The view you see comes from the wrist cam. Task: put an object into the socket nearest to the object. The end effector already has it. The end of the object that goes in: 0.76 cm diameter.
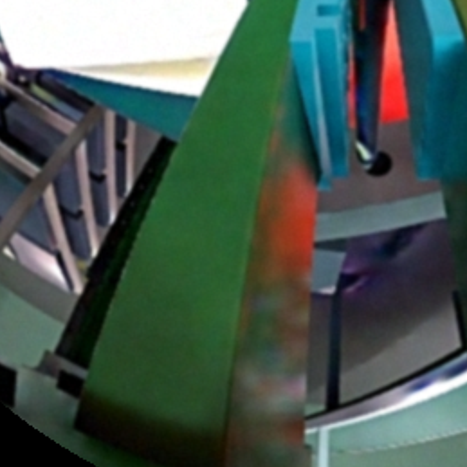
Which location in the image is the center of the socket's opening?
x=377, y=163

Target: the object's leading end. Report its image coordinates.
x=366, y=167

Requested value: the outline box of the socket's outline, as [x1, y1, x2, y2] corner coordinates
[362, 150, 392, 176]

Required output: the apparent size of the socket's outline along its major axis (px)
30 px

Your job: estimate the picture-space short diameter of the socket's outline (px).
25 px

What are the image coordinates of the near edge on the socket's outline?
x=377, y=176

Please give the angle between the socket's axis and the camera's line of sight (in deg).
26.3°

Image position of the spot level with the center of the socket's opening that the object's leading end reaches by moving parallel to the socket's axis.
x=367, y=171

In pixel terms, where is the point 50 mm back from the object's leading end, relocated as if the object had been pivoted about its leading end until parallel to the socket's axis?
x=364, y=102

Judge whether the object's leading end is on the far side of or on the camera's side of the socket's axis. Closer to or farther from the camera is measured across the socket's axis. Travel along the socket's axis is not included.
Camera's side

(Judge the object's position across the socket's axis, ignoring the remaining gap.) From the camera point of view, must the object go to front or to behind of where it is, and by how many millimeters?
To behind, 4.1 mm

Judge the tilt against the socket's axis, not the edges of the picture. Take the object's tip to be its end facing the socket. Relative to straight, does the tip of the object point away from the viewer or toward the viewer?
away

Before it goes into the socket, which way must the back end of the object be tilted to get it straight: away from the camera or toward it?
The back end must be tilted 7.3° away from the camera.

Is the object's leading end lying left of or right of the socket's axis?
Left

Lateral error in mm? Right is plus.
-4.4 mm
